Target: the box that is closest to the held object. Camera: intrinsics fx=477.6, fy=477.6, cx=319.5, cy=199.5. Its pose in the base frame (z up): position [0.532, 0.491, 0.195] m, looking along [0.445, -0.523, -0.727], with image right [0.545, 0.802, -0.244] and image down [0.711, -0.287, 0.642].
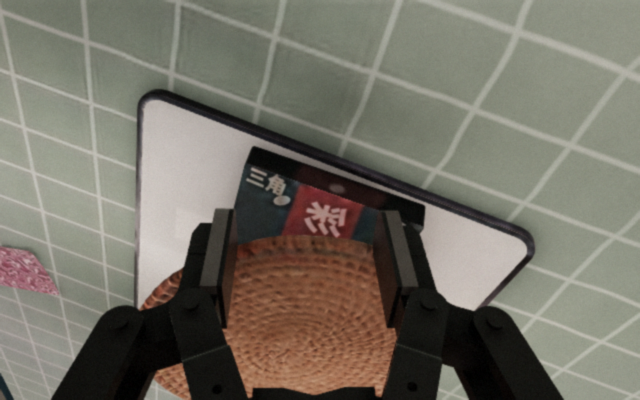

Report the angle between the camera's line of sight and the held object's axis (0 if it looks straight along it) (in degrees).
58°

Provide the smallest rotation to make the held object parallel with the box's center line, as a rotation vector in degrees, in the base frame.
[14, -10, 0]

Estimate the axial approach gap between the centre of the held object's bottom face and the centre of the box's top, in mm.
51.7 mm

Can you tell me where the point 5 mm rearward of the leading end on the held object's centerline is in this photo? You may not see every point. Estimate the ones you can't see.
(295, 351)

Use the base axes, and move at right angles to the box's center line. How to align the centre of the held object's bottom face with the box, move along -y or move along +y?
-y

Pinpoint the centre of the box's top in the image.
(297, 272)

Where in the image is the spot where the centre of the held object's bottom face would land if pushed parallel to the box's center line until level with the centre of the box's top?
(321, 264)

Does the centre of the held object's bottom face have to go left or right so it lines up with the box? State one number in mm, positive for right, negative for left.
-11.4

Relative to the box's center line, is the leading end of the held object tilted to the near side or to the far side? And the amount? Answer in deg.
far side, 4°

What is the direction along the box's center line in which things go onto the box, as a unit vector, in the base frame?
[0.00, 0.00, -1.00]

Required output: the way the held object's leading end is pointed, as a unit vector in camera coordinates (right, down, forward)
[-0.06, -0.66, 0.75]

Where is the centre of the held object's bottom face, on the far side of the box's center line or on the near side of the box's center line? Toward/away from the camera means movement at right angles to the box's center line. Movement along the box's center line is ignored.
near side

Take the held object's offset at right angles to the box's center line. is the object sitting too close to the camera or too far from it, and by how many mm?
too close to the camera, 13.9 mm

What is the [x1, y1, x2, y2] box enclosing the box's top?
[206, 154, 424, 355]

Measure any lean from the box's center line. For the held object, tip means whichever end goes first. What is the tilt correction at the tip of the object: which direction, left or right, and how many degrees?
Right, 17°

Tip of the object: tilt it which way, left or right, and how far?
17° to the right

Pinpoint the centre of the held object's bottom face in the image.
(295, 342)
